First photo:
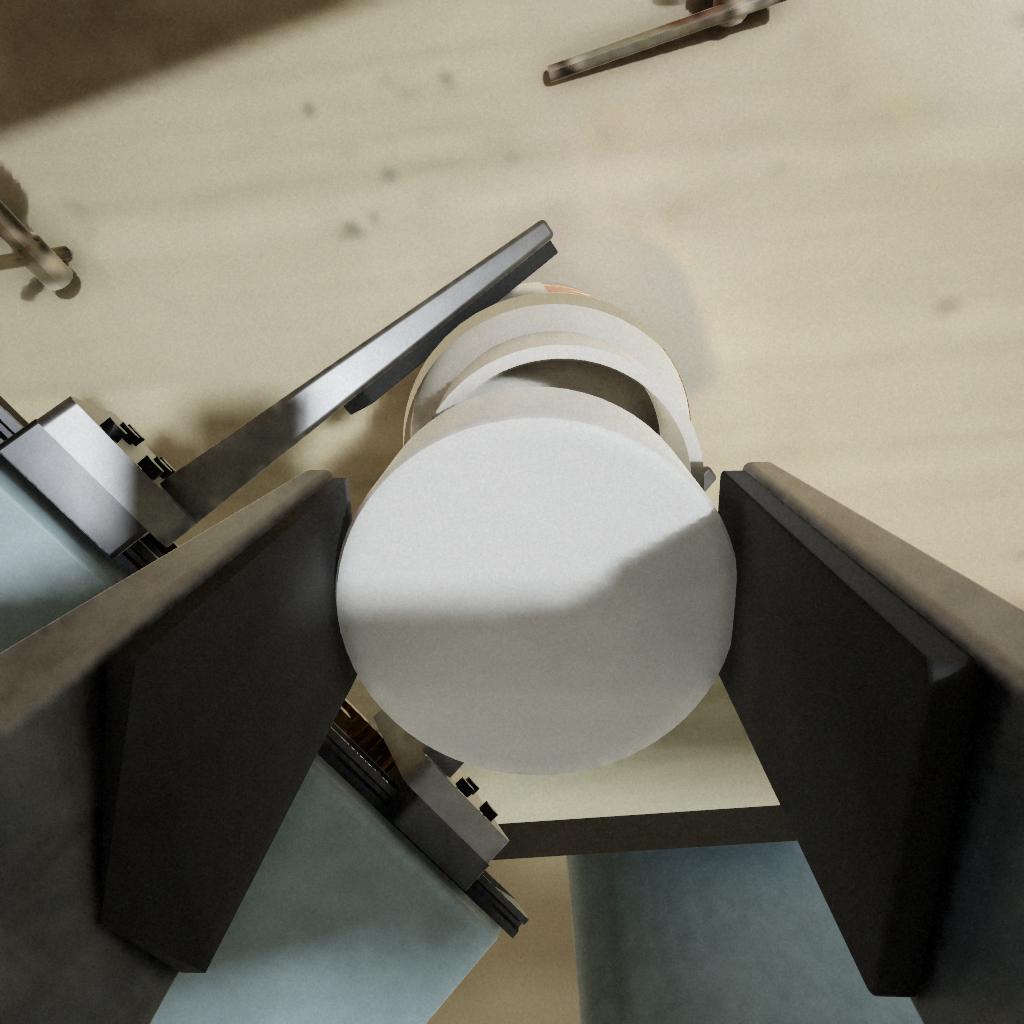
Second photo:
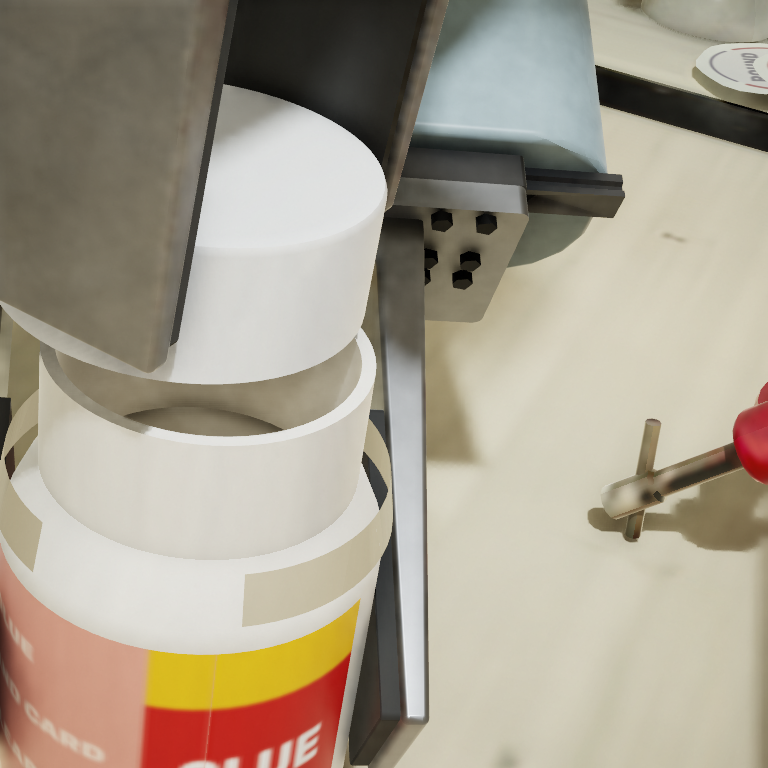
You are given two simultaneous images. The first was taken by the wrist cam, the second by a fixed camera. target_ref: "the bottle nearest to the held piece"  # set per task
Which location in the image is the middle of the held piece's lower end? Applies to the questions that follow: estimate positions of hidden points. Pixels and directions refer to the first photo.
x=535, y=554

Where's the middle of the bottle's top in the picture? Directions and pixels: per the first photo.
x=558, y=493

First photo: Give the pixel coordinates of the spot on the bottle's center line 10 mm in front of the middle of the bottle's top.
x=561, y=516

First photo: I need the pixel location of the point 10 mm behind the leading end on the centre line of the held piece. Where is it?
x=535, y=582

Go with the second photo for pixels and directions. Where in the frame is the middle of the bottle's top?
x=211, y=345

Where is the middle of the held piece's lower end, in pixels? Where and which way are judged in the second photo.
x=181, y=280

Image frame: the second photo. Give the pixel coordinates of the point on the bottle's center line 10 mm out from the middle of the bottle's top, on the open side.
x=217, y=283

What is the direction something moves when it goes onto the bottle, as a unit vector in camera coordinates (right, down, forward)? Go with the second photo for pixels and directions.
[-0.14, 0.83, 0.53]

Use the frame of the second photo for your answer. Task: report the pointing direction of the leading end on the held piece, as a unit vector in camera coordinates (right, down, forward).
[-0.17, 0.83, 0.53]

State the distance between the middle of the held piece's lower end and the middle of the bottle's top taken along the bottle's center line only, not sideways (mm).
5.8

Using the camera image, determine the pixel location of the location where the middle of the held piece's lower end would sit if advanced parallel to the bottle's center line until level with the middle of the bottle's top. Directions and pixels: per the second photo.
x=178, y=315

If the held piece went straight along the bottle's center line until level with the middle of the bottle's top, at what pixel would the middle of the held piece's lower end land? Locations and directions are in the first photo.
x=534, y=539

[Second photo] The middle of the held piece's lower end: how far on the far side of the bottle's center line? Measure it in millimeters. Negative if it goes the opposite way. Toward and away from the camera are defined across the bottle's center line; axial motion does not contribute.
7.5

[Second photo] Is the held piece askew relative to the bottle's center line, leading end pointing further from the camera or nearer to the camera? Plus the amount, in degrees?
0 deg

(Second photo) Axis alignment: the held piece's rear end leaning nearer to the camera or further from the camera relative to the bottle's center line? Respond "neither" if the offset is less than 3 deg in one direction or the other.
neither

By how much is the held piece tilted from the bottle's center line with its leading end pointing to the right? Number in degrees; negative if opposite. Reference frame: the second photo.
-2

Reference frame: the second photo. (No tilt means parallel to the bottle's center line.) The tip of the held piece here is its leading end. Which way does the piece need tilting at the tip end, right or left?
Right

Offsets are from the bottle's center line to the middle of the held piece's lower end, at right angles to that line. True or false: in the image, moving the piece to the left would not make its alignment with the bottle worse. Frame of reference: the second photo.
False

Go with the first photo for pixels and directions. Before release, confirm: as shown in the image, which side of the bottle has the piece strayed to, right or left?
Left

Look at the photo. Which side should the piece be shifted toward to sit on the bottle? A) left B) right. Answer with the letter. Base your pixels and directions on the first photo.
B
